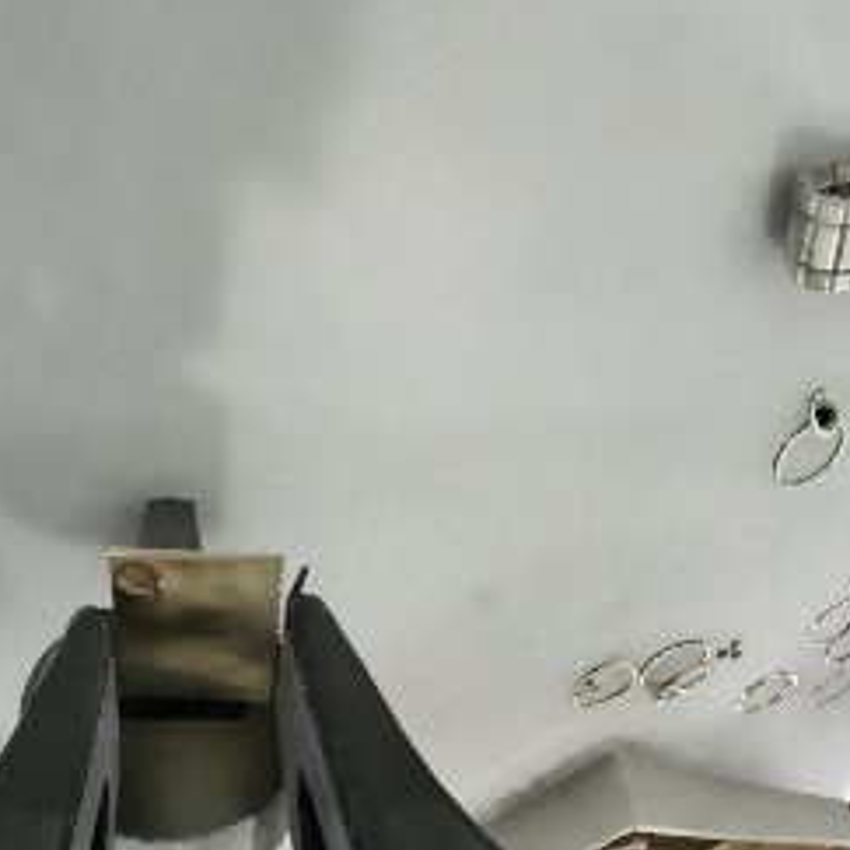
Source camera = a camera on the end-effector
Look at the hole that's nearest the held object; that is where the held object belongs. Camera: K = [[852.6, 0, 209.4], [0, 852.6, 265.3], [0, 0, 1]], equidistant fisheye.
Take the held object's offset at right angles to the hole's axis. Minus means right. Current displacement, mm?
-4 mm

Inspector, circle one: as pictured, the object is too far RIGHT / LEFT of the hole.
Right

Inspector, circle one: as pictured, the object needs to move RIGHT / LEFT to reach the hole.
Left

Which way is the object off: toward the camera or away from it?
Away from the camera, 1 mm.

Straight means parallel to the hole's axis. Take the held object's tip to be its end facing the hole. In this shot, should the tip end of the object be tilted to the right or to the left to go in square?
It should be tilted to the left.

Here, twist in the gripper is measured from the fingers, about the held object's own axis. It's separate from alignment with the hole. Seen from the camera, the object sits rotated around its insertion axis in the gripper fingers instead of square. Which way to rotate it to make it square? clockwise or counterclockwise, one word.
counterclockwise

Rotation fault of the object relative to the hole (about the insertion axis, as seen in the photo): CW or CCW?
CW

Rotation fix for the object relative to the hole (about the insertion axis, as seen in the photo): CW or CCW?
CCW
